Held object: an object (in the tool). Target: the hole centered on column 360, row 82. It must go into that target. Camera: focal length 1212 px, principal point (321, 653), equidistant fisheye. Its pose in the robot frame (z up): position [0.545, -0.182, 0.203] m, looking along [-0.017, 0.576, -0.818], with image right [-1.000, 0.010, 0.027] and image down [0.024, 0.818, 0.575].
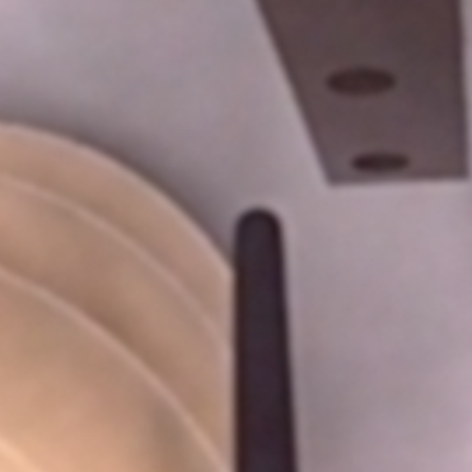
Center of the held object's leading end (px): (257, 210)
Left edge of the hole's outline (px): (325, 82)
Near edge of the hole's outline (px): (361, 67)
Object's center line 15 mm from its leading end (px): (262, 371)
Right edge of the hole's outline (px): (396, 82)
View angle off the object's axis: 63°
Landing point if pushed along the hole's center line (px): (256, 72)
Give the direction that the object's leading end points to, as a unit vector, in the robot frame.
[0.02, -0.75, -0.66]
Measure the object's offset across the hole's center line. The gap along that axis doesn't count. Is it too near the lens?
Yes
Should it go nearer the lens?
No
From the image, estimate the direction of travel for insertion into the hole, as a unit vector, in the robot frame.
[0.00, -0.84, -0.54]
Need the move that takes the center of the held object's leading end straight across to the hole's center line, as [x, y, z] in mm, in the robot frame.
[-9.4, 1.4, -2.2]
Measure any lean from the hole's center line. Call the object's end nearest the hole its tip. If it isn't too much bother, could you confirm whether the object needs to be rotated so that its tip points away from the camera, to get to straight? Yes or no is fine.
No
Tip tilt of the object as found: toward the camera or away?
As found, the tip is tilted 8° away from the camera.
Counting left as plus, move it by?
-9.3 mm
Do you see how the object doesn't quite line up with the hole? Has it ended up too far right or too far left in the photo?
It's ended up too far left.
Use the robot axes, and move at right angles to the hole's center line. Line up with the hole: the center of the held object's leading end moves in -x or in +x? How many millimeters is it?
-x, 9.4 mm
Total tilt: 8°
